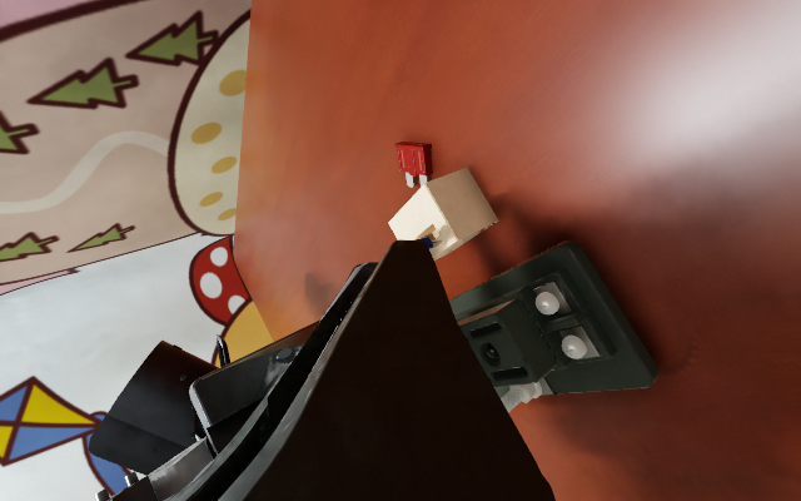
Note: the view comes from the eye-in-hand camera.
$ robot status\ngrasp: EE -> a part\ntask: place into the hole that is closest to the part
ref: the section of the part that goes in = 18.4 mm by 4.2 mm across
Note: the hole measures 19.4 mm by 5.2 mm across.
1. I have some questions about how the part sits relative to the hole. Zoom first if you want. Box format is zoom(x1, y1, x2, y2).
zoom(370, 190, 500, 320)
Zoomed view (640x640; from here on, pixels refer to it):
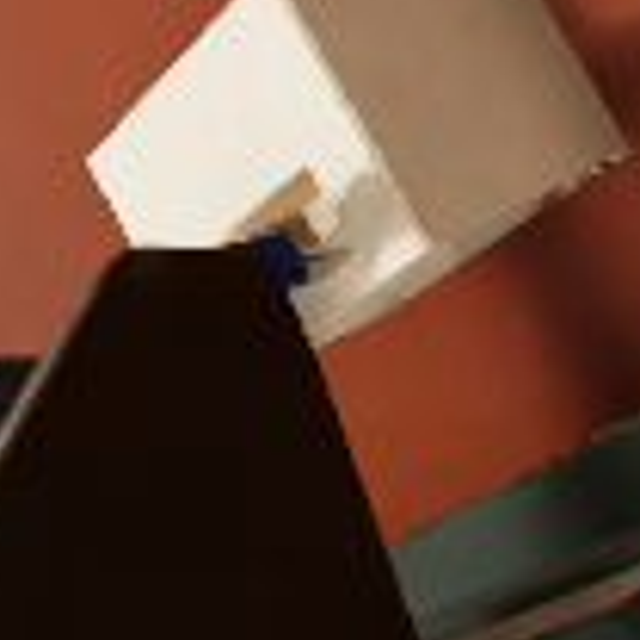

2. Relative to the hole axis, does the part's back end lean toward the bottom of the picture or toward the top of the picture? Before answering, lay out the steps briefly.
Leading end at (309,290)
10 mm back along its center line: (206,319)
If it were straight, that would be at (206,340)
The difference has a component of 19.0 px toward the top of the picture
At about 14.01 px/mm, that's 19.0 / 14.01 = 1.4 mm
Its back end leans asin(1.4 / 10) = 8° that way, so its leading end points toward the bottom of the picture
So: up

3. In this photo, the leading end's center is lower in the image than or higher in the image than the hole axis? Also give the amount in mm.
4.7 mm lower

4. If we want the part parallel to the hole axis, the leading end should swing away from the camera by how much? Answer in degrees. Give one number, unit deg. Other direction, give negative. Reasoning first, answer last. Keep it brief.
Leading end at (309,290)
10 mm back along its center line: (206,319)
If it were straight, that would be at (206,340)
The difference has a component of 7.1 px nearer to the camera
At about 7.36 px/mm, that's 7.1 / 7.36 = 1.0 mm
Its back end leans asin(1.0 / 10) = 6° that way, so its leading end points further from the camera
So: -6

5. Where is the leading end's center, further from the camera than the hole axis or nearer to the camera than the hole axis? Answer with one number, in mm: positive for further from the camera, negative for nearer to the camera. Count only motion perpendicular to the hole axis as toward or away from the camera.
-5.9

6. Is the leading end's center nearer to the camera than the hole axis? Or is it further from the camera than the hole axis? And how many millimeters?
5.9 mm nearer

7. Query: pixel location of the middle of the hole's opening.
(264,242)

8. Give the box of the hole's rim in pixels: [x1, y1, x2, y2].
[196, 163, 341, 313]

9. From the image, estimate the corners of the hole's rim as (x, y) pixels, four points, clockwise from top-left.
(196,258), (306,163), (341,224), (226,313)

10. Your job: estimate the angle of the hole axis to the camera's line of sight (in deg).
55

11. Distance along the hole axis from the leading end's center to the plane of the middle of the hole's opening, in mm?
2.2 mm

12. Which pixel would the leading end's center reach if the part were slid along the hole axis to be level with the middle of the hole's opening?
(331,279)

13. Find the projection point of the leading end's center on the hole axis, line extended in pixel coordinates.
(243,252)
